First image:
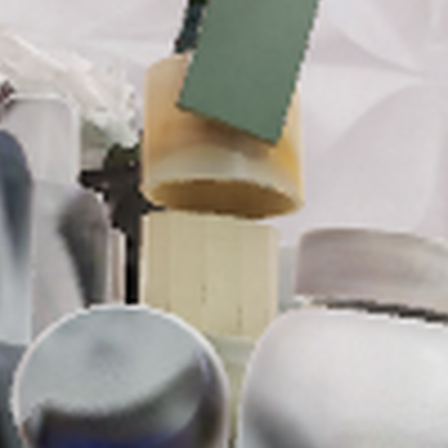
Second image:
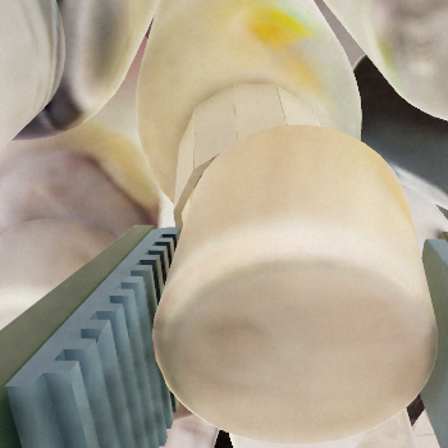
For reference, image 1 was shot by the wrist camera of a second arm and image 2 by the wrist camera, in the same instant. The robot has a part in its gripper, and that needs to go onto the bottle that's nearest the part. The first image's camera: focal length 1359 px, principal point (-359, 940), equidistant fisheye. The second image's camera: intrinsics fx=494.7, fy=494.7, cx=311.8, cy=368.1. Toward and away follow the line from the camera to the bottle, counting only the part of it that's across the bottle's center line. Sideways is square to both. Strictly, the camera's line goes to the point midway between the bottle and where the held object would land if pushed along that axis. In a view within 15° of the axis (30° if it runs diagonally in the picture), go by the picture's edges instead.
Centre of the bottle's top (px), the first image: (210, 222)
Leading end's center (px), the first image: (223, 199)
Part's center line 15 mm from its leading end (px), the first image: (222, 142)
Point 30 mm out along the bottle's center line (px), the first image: (212, 105)
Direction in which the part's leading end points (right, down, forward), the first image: [-0.03, 0.95, 0.30]
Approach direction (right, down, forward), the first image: [0.00, 0.91, 0.42]
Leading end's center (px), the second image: (300, 238)
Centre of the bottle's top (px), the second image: (266, 231)
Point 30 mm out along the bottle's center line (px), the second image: (282, 341)
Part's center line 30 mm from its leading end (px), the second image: (300, 356)
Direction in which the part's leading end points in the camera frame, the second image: [-0.01, -0.72, 0.69]
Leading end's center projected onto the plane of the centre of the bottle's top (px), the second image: (297, 222)
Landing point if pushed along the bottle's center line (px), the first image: (222, 221)
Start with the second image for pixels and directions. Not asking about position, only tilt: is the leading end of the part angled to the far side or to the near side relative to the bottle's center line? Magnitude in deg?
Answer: Far side, 2°
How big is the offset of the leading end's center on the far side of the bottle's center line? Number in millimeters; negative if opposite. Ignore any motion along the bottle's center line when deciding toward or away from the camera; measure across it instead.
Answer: -0.7
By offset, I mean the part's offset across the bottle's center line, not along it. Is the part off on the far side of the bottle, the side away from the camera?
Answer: No
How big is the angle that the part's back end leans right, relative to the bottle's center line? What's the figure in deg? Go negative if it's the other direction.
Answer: -7
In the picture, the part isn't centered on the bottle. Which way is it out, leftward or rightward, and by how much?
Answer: Rightward, 6.0 mm
